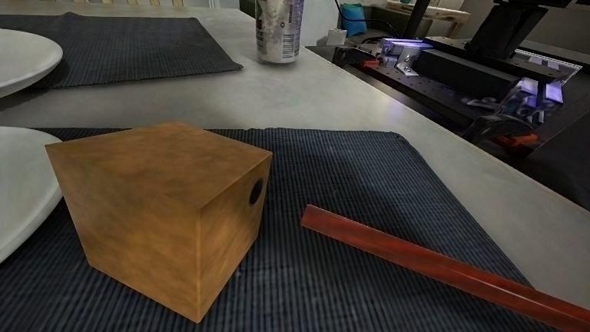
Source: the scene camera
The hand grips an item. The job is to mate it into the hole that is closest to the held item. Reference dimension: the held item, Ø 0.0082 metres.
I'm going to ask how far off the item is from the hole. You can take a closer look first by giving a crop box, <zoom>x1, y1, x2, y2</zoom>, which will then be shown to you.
<zoom>190, 110, 380, 300</zoom>
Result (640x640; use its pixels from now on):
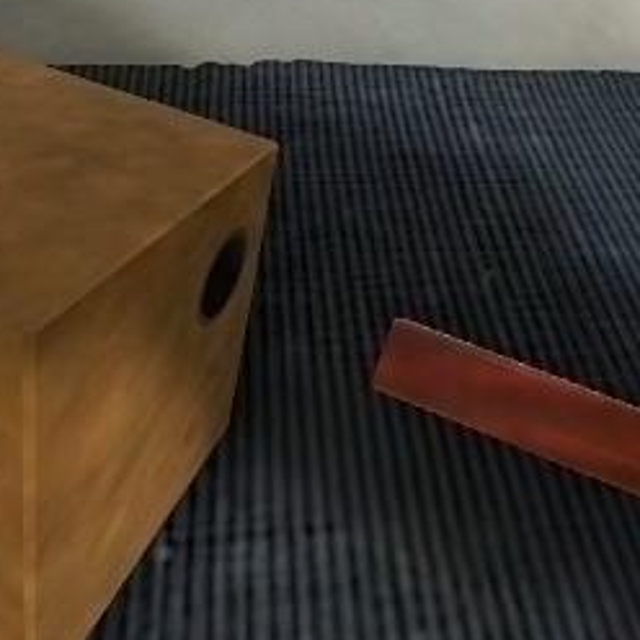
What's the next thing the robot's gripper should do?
Move the item 1.4 mm up in the image and 1.8 mm farther from the camera. Then push it straight in.
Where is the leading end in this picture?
(384, 351)
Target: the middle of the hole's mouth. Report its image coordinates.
(224, 277)
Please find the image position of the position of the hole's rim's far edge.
(236, 282)
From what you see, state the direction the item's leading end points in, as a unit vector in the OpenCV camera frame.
[-0.93, -0.32, 0.18]
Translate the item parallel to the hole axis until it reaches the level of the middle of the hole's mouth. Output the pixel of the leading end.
(215, 286)
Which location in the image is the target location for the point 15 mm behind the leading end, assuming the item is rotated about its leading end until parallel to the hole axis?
(514, 400)
